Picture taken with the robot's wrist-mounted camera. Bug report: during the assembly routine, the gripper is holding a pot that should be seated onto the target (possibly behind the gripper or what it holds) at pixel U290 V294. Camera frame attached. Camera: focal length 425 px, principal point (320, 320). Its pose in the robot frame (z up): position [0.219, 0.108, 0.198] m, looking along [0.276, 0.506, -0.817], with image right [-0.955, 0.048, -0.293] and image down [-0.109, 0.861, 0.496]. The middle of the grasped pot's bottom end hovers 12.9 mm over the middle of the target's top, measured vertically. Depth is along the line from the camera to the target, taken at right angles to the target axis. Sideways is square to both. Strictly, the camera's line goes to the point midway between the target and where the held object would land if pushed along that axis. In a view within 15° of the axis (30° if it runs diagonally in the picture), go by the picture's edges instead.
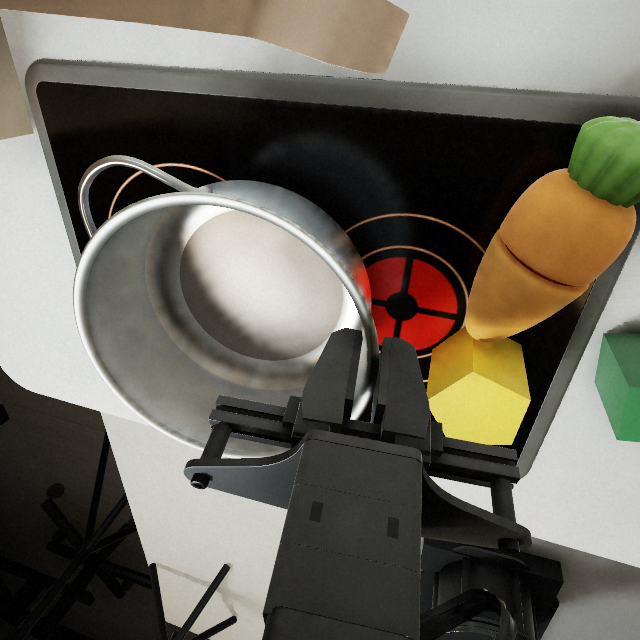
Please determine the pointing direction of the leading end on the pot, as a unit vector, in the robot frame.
[0.13, 0.00, -0.99]
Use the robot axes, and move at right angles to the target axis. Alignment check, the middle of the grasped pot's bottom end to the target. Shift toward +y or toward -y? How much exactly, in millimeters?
7 mm +y
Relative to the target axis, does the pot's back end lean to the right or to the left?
right
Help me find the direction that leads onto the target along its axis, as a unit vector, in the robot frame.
[0.00, 0.00, -1.00]
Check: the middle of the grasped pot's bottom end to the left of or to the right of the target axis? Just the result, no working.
left
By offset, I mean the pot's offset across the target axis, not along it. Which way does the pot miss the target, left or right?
left
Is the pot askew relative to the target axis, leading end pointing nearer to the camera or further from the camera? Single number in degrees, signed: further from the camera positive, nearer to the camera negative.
5
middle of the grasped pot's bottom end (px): (259, 291)
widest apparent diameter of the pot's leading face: 204 px
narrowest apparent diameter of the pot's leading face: 170 px
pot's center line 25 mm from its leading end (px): (243, 316)
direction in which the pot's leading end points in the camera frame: [0.17, -0.50, 0.85]
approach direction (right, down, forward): [0.29, -0.50, 0.82]
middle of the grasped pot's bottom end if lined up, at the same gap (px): (281, 305)
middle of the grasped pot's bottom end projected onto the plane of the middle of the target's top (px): (270, 280)
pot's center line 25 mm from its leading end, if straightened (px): (236, 316)
